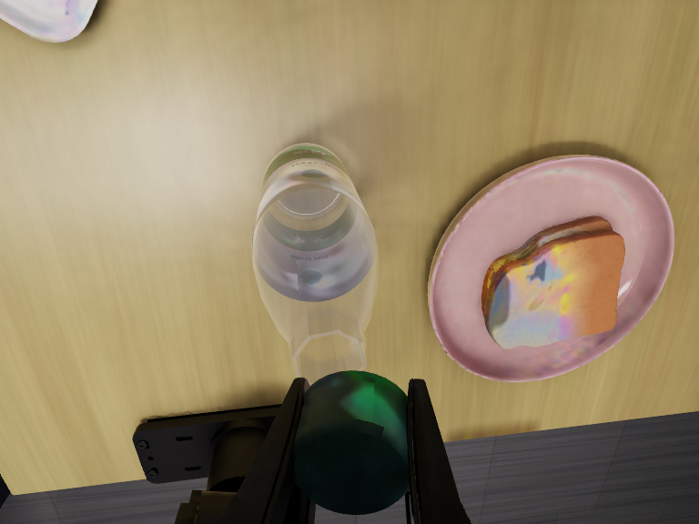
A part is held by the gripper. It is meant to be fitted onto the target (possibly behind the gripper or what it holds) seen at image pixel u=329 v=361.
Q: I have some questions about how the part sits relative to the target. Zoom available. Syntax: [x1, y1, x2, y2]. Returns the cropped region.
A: [230, 254, 500, 524]
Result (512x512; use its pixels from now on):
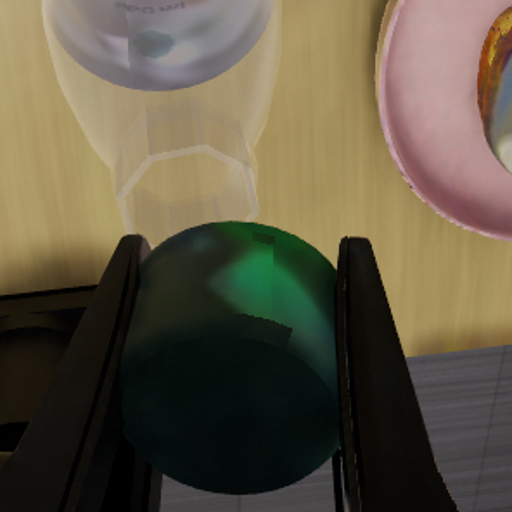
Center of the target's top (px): (188, 204)
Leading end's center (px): (238, 311)
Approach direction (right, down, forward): [-0.12, -0.43, 0.89]
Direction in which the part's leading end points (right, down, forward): [0.07, -0.39, 0.92]
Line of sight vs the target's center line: 39°
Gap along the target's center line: 25.5 mm
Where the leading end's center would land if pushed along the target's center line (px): (218, 200)

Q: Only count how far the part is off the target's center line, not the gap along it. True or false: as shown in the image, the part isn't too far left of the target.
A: True

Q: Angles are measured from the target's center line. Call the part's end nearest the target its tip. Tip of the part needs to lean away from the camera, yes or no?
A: No

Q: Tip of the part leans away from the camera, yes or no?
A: Yes

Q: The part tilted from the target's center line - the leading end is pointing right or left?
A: Right

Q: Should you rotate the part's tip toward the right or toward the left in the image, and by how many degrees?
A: Toward the left, 11°
